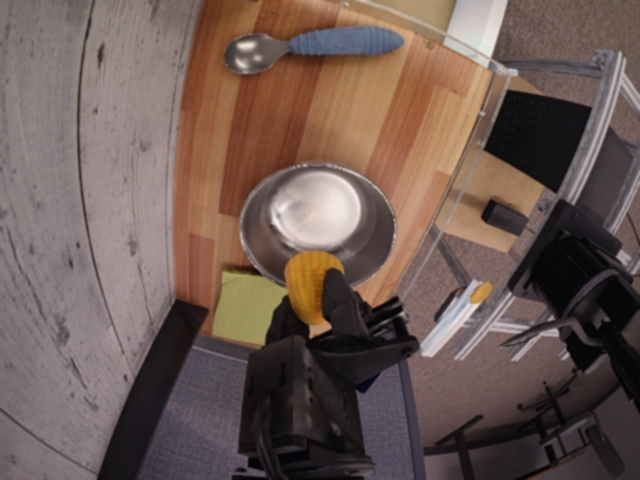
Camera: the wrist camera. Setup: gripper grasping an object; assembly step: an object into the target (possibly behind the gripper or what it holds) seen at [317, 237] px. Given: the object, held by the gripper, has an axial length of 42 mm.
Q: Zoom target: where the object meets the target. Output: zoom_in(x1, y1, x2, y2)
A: zoom_in(170, 70, 430, 330)
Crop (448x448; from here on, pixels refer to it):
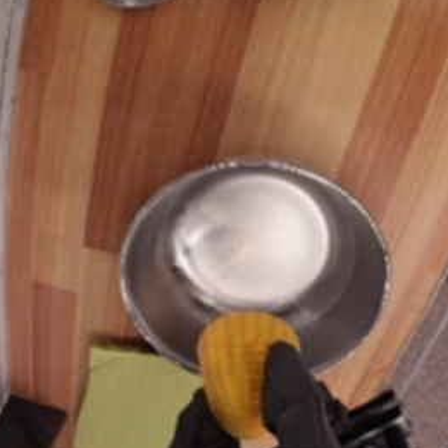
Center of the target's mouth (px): (254, 289)
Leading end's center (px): (248, 352)
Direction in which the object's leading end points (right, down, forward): [-0.02, -0.57, 0.82]
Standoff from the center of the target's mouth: 27.9 mm
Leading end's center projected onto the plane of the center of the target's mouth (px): (249, 313)

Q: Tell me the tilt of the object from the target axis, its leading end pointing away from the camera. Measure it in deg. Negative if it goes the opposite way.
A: -3

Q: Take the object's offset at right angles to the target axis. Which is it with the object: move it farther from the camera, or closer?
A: Move it closer to the camera, 12.5 mm.

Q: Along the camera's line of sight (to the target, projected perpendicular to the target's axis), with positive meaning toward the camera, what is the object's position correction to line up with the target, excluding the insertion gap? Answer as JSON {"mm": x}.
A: {"mm": 12.5}

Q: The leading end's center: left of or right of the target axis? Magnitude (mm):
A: Left, 1.8 mm

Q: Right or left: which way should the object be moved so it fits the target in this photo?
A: right
